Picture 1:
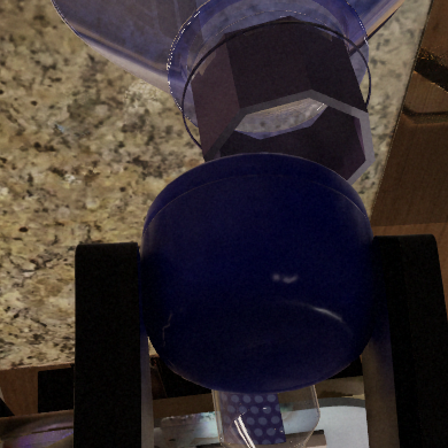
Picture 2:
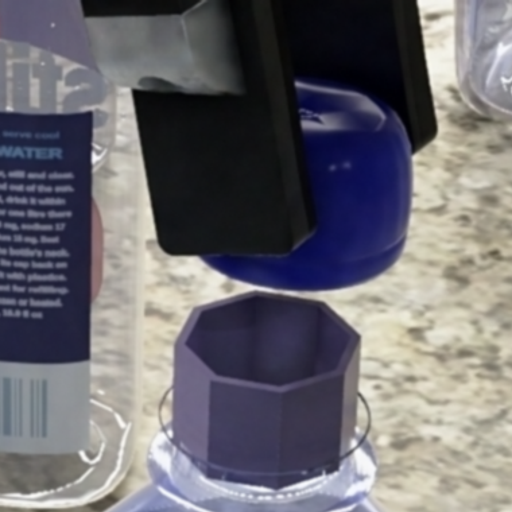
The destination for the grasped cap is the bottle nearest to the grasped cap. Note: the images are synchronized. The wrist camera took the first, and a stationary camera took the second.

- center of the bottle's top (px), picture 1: (291, 159)
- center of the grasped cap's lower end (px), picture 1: (255, 224)
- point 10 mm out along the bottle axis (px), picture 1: (304, 208)
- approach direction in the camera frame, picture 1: [-0.16, -0.79, 0.59]
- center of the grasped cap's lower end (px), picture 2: (293, 245)
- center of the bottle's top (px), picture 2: (267, 340)
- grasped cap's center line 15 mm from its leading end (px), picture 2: (301, 147)
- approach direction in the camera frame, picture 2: [-0.03, 0.81, 0.58]
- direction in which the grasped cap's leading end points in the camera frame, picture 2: [-0.06, 0.87, 0.50]
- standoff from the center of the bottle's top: 11.8 mm
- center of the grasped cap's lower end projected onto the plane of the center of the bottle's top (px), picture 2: (290, 315)
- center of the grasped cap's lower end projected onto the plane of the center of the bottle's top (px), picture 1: (243, 164)
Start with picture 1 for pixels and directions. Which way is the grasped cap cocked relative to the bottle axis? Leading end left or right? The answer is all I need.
right
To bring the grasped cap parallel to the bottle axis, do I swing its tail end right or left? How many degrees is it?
5.9° right
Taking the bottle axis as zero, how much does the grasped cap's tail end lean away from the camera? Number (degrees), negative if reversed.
0.2
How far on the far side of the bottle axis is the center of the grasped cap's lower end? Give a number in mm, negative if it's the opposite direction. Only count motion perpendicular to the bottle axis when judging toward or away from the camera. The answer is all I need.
-1.2
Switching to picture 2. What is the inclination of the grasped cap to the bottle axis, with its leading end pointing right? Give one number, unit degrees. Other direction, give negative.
-1.4
